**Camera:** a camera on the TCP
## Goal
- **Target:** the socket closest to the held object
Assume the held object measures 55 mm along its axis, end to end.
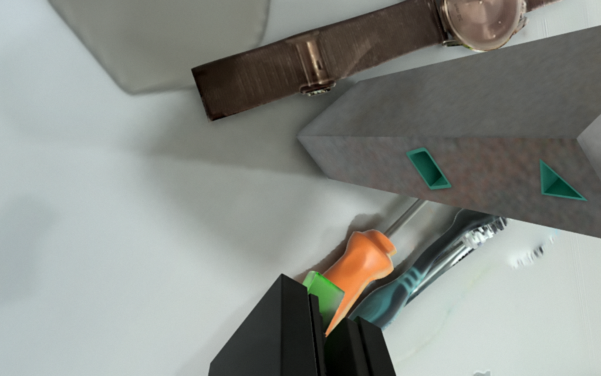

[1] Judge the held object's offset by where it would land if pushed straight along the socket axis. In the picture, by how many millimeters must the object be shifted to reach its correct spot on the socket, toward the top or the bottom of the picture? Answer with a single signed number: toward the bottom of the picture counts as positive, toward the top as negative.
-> -3 mm
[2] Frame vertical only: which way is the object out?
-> Toward the bottom
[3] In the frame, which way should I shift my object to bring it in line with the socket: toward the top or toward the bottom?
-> top
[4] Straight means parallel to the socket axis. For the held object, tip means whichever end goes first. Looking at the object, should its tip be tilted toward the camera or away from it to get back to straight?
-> toward
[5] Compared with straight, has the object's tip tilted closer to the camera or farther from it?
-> Farther from the camera.
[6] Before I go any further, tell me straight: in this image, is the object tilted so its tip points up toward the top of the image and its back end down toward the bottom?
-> Yes
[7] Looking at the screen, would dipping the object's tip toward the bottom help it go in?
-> Yes
